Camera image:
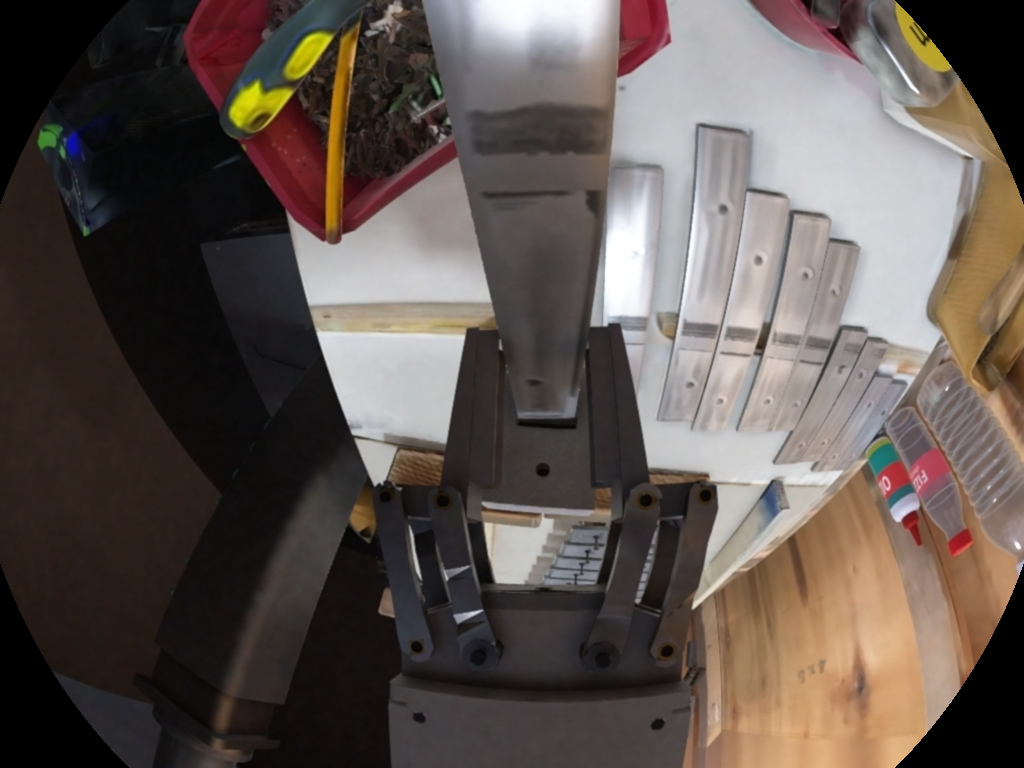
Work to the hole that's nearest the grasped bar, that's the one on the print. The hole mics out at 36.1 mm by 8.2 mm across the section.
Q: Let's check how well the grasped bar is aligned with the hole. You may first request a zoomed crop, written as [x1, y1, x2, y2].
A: [440, 260, 640, 460]
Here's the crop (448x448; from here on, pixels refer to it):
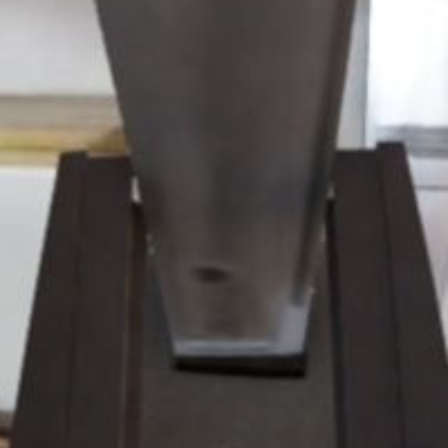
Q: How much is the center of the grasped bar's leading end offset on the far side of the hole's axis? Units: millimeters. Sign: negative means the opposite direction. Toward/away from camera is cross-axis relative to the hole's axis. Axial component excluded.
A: 3.5
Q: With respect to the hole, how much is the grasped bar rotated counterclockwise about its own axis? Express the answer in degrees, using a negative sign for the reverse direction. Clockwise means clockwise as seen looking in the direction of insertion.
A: 4.6
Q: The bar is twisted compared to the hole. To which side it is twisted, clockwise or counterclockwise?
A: Counterclockwise
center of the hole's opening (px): (239, 362)
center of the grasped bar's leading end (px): (238, 344)
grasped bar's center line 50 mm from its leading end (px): (236, 259)
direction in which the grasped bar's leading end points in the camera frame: [0.09, 0.42, 0.90]
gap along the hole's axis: 3.6 mm
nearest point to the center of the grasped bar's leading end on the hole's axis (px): (238, 357)
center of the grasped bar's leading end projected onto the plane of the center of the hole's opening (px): (238, 349)
